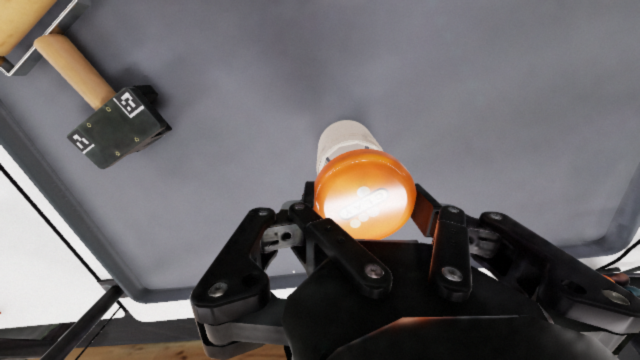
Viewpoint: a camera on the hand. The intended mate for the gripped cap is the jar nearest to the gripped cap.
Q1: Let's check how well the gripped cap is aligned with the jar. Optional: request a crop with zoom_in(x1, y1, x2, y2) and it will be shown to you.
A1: zoom_in(270, 110, 420, 260)
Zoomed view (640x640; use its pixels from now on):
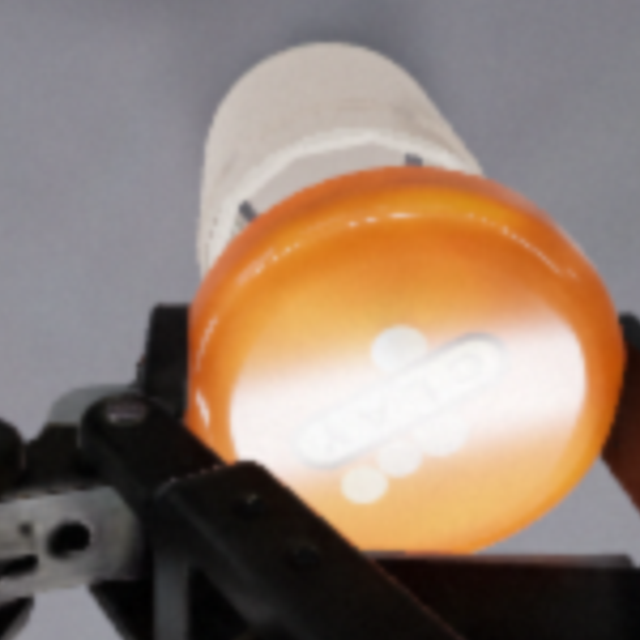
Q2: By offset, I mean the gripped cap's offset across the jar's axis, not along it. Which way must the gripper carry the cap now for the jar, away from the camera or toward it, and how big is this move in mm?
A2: Away from the camera, 4.8 mm.
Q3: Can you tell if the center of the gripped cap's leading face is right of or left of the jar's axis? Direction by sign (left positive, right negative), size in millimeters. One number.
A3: -1.6
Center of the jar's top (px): (355, 276)
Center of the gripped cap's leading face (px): (389, 361)
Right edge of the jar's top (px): (501, 234)
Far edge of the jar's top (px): (390, 395)
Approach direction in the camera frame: [0.02, -0.44, 0.90]
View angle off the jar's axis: 26°
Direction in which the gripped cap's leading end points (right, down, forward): [0.00, -0.45, 0.89]
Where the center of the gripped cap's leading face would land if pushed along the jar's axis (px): (357, 255)
